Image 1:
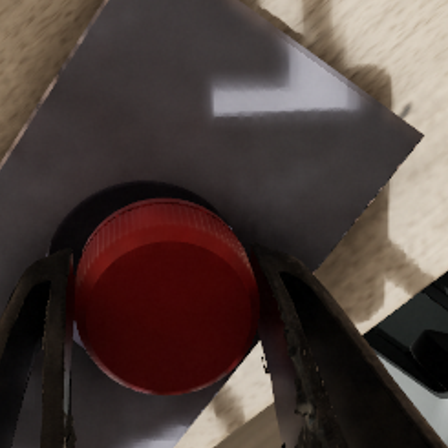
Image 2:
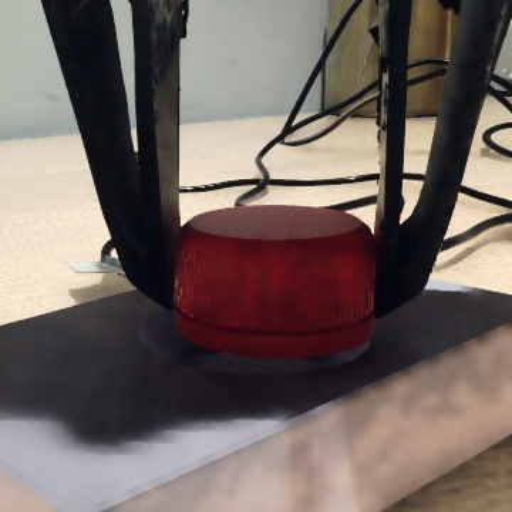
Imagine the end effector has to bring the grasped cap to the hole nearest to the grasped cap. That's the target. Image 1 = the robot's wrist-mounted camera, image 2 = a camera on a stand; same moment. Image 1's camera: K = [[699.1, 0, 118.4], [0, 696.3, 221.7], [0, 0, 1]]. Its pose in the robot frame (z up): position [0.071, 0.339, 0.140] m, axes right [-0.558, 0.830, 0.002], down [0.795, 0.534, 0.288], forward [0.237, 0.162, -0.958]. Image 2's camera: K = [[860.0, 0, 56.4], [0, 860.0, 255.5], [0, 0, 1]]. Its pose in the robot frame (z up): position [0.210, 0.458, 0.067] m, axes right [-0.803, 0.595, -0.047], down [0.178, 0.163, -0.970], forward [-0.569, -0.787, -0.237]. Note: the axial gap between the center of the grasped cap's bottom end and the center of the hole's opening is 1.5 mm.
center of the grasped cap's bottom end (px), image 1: (162, 279)
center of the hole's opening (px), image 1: (143, 277)
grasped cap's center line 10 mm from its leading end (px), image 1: (165, 301)
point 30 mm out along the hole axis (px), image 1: (151, 353)
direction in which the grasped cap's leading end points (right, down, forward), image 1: [0.00, -0.29, 0.96]
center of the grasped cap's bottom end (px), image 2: (271, 324)
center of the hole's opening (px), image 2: (250, 332)
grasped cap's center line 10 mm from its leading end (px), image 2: (272, 264)
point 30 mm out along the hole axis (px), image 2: (252, 147)
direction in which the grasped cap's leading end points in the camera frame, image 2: [0.05, 0.97, 0.24]
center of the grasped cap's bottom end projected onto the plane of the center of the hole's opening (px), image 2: (271, 333)
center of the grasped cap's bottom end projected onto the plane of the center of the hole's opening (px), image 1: (161, 276)
